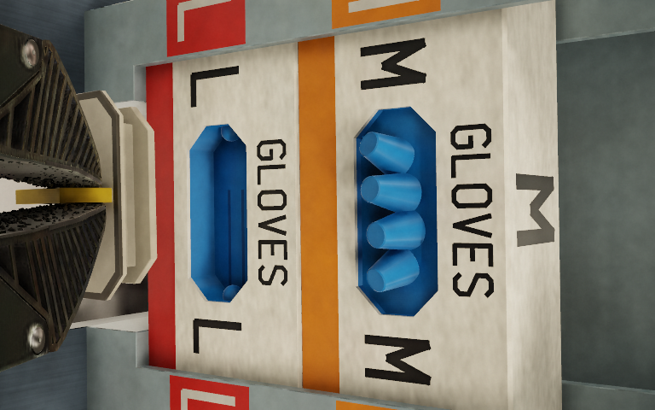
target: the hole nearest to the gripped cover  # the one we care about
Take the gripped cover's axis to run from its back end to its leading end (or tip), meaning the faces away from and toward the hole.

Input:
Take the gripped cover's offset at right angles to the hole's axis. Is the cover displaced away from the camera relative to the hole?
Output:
Yes
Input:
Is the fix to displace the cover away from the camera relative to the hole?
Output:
No
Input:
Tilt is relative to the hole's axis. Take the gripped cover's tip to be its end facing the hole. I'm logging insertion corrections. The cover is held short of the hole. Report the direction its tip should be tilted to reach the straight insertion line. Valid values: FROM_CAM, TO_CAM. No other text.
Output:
FROM_CAM
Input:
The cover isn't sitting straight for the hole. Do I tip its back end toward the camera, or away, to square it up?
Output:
Toward
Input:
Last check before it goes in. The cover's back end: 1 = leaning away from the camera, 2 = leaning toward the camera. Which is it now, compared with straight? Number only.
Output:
1
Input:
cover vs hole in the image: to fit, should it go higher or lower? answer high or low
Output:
low
